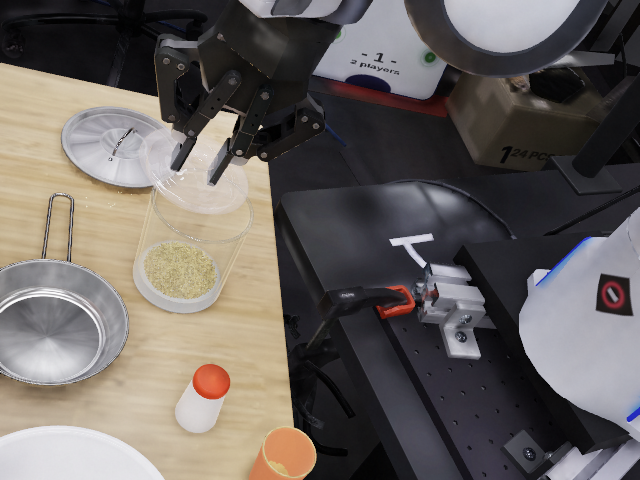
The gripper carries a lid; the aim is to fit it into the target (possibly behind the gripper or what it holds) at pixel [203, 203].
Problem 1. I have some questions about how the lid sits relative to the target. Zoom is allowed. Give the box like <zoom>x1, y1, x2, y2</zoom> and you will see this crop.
<zoom>20, 60, 280, 320</zoom>
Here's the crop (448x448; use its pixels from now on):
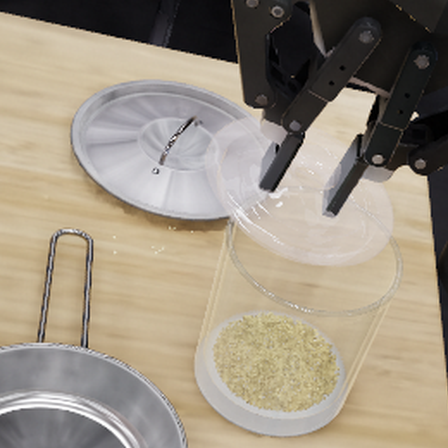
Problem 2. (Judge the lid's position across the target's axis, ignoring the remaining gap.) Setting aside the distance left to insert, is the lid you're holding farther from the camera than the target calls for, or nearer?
Farther
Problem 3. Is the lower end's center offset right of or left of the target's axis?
left
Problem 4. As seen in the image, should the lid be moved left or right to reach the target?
Right
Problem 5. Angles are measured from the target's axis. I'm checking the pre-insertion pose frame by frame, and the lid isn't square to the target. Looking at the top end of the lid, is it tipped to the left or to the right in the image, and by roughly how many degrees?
To the right, about 9°
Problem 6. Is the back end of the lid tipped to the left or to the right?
right
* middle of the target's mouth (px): (316, 247)
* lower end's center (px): (292, 206)
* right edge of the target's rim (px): (397, 275)
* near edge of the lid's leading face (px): (275, 256)
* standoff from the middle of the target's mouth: 17.8 mm
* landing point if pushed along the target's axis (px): (284, 232)
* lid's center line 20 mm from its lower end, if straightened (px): (303, 174)
